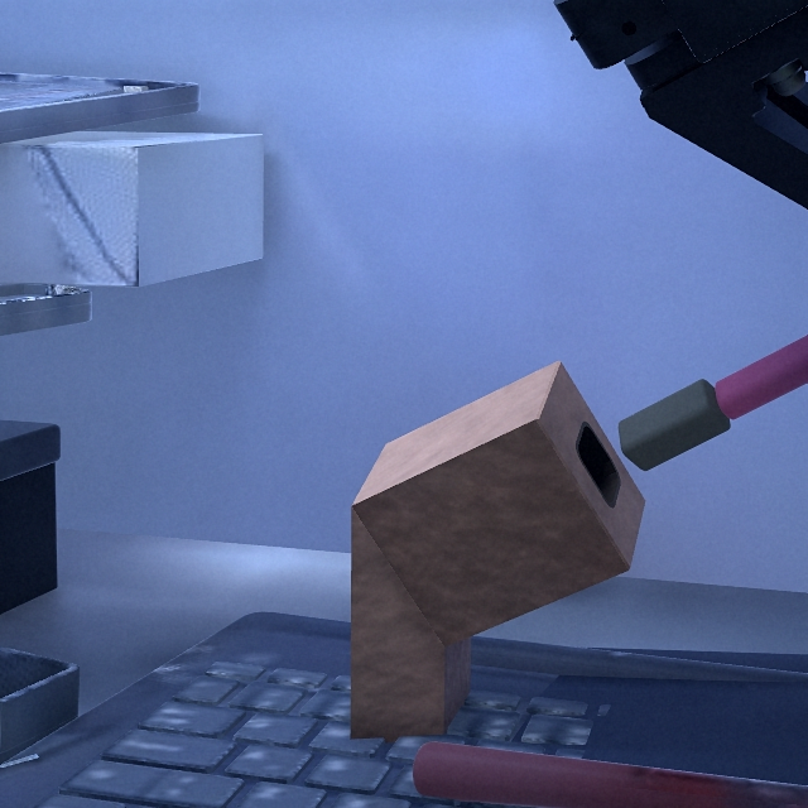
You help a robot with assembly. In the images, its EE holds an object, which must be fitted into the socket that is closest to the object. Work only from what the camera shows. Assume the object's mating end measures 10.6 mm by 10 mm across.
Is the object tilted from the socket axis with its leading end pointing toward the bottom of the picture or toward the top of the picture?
down
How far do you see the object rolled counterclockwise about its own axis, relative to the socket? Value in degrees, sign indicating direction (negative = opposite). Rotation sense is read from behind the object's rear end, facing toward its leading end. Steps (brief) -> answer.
Across its leading end, its midline runs from (627, 430) to (633, 465)
Matched to the socket, that would run from (634, 437) to (626, 458)
So it's rolled about 27° counterclockwise
Final answer: +27
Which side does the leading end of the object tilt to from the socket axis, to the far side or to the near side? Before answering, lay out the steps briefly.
If it were straight, the object would be seen about 72° from end-on
It's seen about 68° from end-on
Its rear end leans 72 - 68 = 4° to the near side, so its leading end points to the far side
Final answer: far side
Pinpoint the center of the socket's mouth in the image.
(598, 463)
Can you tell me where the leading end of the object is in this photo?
(630, 447)
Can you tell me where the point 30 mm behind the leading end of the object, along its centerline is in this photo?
(747, 387)
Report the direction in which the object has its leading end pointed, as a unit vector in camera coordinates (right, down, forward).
[-0.76, 0.44, 0.47]
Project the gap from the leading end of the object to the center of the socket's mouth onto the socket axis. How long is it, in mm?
8.1 mm
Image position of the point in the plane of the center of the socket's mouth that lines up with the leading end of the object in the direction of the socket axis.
(598, 461)
